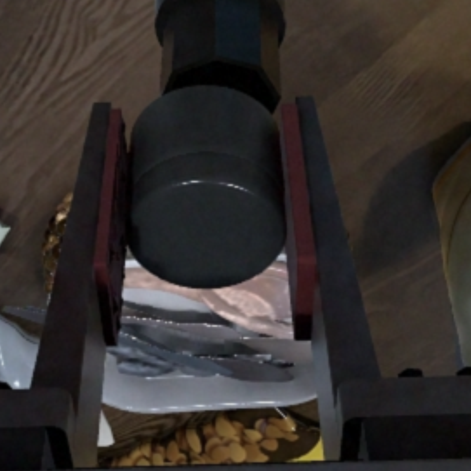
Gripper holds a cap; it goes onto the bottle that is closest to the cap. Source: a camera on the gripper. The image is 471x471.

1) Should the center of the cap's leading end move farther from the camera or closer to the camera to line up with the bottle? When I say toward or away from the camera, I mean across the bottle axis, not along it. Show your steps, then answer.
Leading end at [205, 146], bottle at [219, 101]
Gap along the axis ≈ 10.2 mm
Pushed straight on, it lands at [206, 111]
Its miss has a component of 10.2 px farther from the camera
Scale that way ≈ 3.38 px/mm
Offset = 10.2 / 3.38 = 3.0 mm
Answer: closer

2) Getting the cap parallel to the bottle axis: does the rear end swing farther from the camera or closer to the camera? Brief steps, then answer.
If it were straight, the cap would be seen about 47° from end-on
It's seen about 40° from end-on
Its rear end leans 47 - 40 = 7° closer to the camera, so its leading end points farther from the camera
Answer: farther
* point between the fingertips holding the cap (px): [205, 145]
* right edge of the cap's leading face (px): [280, 146]
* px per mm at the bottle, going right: 4.7
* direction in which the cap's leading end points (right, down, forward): [-0.02, -0.64, 0.76]
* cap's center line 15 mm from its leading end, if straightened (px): [204, 201]
